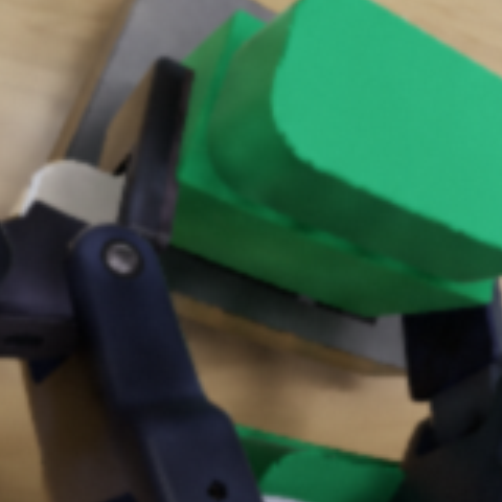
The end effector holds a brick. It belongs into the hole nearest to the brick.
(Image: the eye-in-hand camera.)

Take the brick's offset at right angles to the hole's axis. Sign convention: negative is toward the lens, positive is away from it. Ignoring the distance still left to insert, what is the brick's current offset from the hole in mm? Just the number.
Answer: -4
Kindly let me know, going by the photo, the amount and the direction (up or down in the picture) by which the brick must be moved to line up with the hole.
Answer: Down, 2 mm
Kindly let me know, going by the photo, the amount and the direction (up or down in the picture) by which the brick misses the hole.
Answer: Up, 2 mm
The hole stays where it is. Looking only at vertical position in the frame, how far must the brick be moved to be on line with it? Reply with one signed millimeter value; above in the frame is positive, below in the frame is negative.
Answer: -2 mm
